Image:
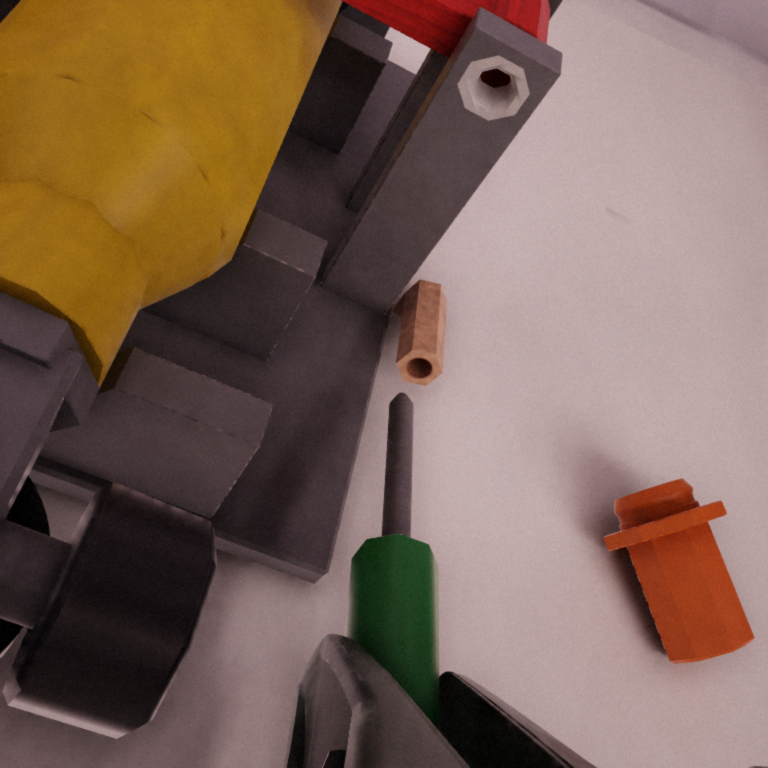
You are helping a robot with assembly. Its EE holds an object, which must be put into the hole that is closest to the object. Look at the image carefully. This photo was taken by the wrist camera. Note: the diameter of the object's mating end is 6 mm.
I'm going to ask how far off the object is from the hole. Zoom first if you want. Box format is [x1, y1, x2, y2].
[300, 320, 500, 520]
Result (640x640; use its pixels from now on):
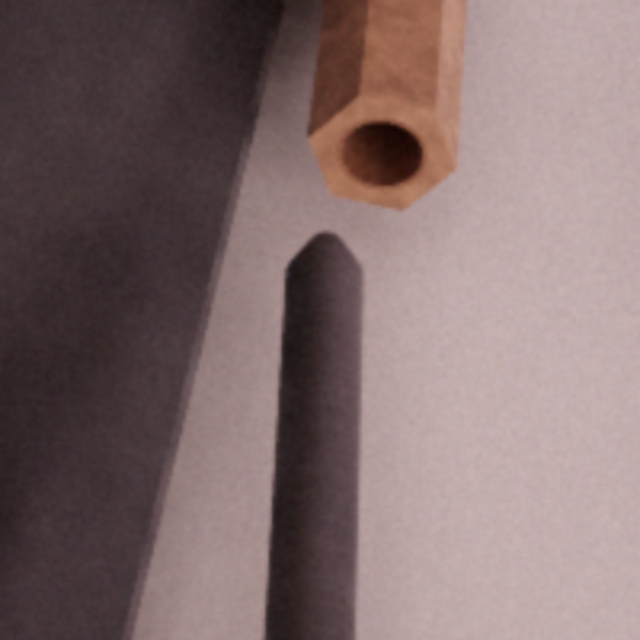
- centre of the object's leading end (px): (326, 242)
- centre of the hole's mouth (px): (382, 154)
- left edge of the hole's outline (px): (341, 150)
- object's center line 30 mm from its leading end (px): (314, 530)
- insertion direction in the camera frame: [0.09, -0.63, 0.77]
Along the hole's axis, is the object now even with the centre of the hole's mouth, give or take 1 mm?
no
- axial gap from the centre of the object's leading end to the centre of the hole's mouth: 13.8 mm
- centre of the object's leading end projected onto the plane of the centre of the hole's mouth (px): (339, 132)
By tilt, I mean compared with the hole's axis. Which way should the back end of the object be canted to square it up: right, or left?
It should be canted left.
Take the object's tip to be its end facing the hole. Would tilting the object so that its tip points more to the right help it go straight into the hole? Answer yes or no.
yes
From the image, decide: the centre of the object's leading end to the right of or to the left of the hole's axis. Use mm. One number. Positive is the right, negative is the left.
-3.7
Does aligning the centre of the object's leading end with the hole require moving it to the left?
no
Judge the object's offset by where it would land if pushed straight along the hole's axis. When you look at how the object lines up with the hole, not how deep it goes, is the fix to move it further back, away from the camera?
Yes
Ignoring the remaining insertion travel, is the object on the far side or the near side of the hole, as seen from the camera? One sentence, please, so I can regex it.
It is on the near side.
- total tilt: 3°
